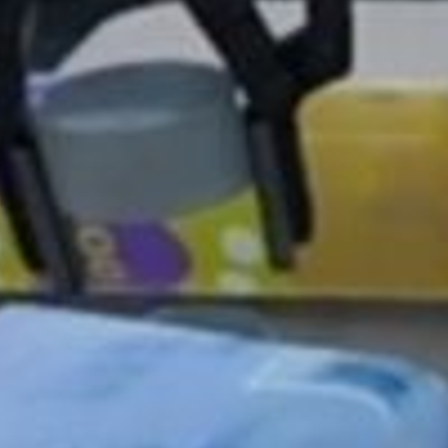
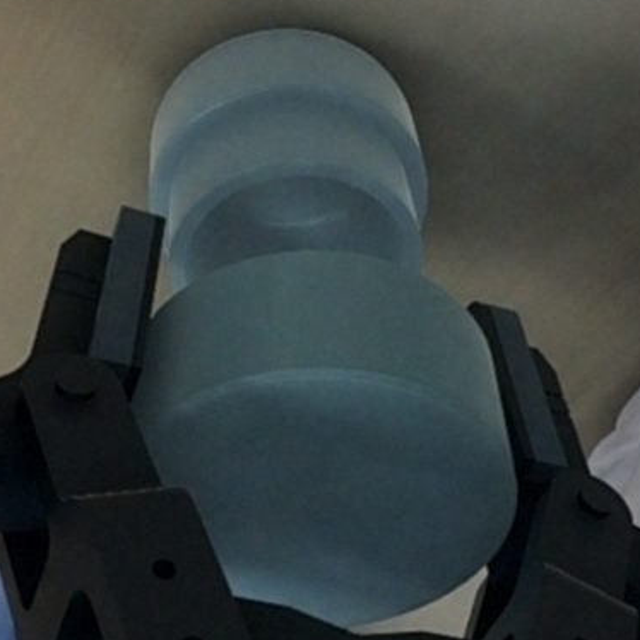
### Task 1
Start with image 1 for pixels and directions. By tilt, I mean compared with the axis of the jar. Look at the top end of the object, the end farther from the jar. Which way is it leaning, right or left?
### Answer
Left
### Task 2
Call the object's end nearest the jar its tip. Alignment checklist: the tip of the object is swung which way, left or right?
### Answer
right
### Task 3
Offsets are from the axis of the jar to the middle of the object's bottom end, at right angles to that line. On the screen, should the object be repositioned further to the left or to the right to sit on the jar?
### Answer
It should be repositioned further to the right.
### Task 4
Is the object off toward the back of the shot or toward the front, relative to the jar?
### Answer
Toward the back
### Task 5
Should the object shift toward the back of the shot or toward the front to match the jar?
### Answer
Toward the front
